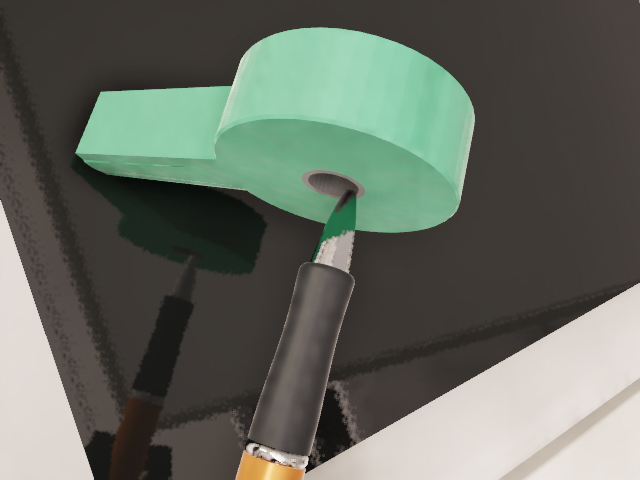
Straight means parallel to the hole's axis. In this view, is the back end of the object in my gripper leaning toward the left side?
Yes
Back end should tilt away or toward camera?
toward
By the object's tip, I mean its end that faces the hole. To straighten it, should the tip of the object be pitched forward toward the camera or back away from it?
The tip should be pitched back away from the camera.
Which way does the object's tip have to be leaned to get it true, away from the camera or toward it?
Away
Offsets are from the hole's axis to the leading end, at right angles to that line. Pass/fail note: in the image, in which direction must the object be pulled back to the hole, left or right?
Left
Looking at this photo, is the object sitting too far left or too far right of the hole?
It's sitting too far right.
